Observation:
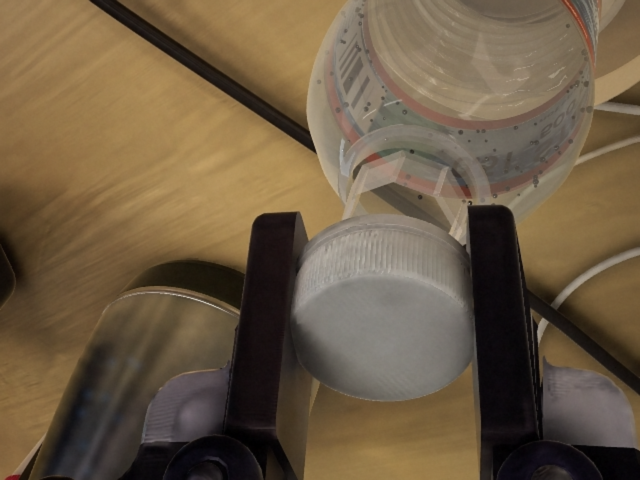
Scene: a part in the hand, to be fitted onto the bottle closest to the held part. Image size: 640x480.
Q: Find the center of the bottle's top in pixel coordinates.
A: [399, 227]
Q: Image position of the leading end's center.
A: [384, 286]
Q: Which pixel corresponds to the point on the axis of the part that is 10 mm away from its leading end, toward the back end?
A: [382, 332]
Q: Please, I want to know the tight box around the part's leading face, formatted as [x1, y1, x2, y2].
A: [292, 212, 478, 348]
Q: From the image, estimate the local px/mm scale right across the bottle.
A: 5.4
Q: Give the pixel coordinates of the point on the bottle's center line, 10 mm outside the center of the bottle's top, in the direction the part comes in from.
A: [386, 261]
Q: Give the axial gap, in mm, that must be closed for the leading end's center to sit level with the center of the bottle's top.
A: 24.7 mm
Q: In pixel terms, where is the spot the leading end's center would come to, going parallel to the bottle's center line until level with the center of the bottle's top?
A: [417, 195]
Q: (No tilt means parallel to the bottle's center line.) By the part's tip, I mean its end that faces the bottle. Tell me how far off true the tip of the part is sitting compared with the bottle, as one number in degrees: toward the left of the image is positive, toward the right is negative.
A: 11.7°
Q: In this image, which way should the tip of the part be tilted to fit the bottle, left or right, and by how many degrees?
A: Right, 11.7 degrees
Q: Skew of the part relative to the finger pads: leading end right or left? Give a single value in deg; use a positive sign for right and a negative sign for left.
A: -0.3
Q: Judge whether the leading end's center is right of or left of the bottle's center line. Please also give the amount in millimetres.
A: Right, 1.0 mm
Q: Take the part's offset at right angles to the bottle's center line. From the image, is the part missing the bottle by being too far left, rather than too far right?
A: No
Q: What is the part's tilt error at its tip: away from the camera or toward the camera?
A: The tip is off by 3.3° away from the camera.
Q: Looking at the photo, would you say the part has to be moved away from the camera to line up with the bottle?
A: Yes
